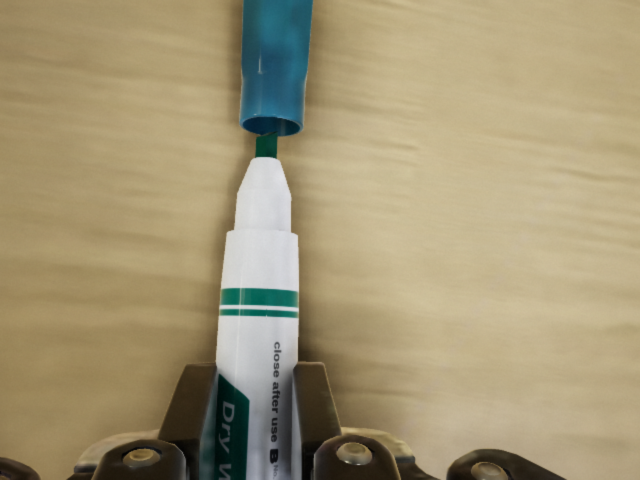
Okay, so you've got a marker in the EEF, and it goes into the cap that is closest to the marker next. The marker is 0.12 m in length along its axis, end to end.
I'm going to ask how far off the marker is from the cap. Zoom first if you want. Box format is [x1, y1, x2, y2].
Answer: [190, 80, 360, 250]
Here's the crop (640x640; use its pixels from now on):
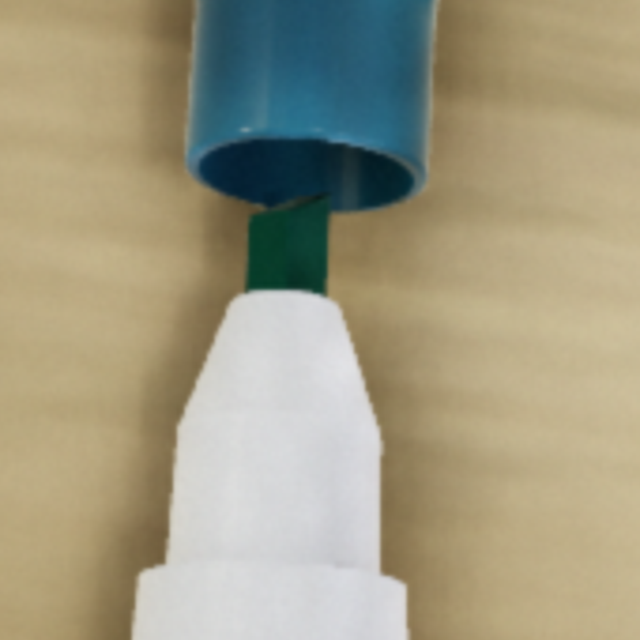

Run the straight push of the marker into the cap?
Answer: Yes. It's lined up and straight, so push it straight in.

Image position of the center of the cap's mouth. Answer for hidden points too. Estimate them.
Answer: (306, 176)

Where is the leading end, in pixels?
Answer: (299, 188)

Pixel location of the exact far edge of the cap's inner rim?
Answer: (304, 210)

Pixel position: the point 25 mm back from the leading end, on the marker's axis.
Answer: (281, 593)

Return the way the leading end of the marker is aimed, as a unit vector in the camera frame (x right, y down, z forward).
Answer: [0.03, -0.99, 0.15]

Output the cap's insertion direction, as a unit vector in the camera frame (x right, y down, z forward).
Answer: [0.04, -0.99, 0.15]

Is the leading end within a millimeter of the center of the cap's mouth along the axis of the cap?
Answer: yes

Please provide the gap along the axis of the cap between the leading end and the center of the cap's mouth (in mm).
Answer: 0.2 mm

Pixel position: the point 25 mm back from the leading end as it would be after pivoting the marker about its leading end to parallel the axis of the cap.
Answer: (276, 593)

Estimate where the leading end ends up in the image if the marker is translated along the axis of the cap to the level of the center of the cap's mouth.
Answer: (299, 185)
